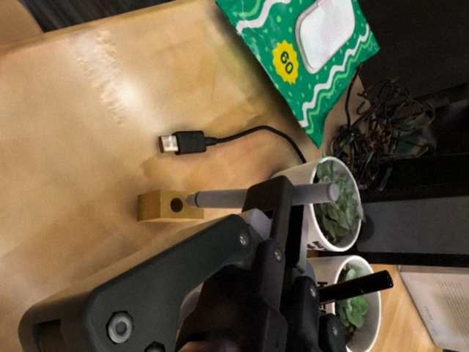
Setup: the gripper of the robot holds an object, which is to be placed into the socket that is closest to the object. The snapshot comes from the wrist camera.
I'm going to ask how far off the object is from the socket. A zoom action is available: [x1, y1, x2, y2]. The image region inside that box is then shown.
[150, 160, 250, 260]
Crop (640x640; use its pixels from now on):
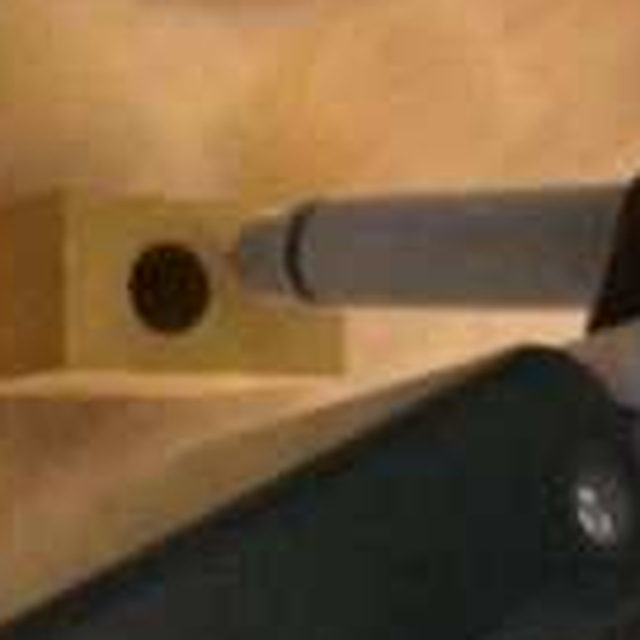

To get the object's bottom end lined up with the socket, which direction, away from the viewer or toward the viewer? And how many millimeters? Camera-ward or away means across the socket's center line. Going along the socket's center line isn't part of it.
4.2 mm toward

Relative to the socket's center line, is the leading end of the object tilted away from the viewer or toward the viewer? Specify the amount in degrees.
1° toward

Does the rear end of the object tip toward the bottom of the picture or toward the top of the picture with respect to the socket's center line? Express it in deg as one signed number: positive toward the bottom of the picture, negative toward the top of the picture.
+5
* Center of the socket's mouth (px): (169, 288)
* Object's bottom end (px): (225, 259)
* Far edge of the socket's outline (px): (209, 280)
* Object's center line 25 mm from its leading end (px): (390, 251)
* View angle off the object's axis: 36°
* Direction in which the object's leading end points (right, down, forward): [-0.69, 0.08, 0.71]
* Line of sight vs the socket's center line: 33°
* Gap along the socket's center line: 4.1 mm
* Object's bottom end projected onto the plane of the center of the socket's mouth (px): (201, 264)
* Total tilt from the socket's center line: 5°
